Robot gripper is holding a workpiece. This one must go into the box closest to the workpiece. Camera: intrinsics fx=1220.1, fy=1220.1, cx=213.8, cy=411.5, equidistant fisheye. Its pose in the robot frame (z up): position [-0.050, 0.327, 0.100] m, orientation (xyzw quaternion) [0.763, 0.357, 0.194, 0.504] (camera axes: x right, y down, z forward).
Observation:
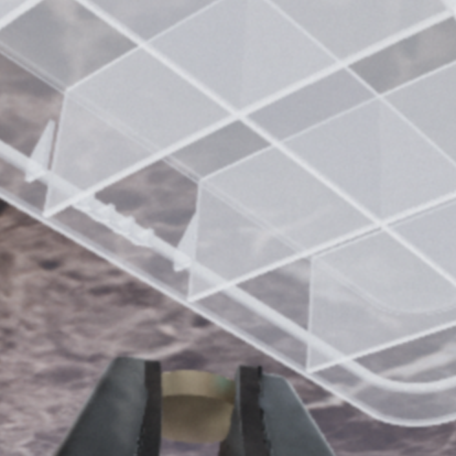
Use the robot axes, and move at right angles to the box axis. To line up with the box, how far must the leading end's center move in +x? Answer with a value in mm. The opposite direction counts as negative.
0.1
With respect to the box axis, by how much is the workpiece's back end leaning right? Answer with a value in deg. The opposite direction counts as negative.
0.2
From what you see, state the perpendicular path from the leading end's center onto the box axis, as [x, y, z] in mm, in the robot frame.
[0.1, 0.3, 0.0]
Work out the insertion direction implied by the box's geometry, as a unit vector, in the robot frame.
[0.00, 0.00, -1.00]
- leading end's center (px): (194, 383)
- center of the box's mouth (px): (210, 219)
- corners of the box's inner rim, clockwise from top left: (47, 217), (238, 119), (376, 224), (187, 300)
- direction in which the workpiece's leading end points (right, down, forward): [0.06, -0.90, 0.43]
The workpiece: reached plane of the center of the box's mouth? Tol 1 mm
no
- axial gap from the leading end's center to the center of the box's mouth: 21.3 mm
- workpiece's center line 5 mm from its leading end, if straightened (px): (191, 426)
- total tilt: 0.7°
